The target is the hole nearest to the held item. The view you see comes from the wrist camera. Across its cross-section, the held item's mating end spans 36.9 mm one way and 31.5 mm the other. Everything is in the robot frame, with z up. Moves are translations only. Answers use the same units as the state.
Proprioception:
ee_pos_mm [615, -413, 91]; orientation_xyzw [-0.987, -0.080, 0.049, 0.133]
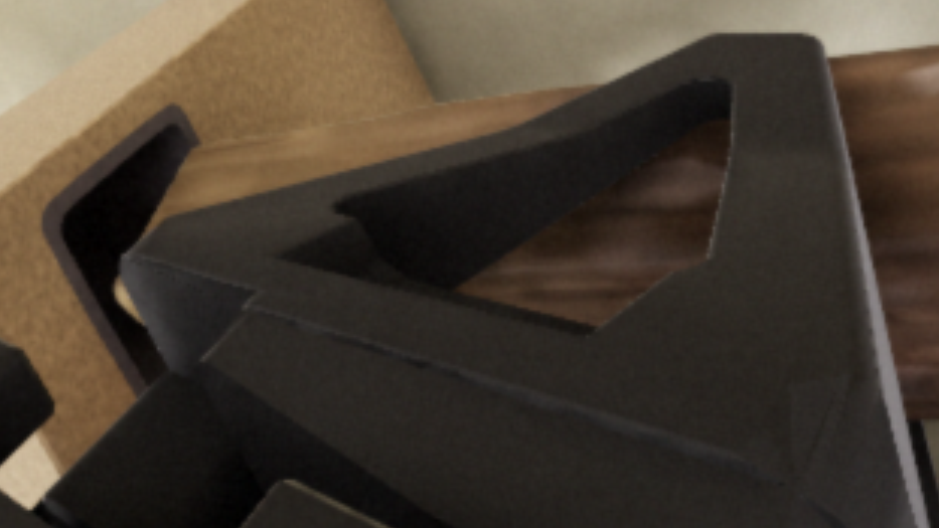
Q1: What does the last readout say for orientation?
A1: [-0.987, -0.080, 0.049, 0.133]
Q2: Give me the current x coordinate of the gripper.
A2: 615
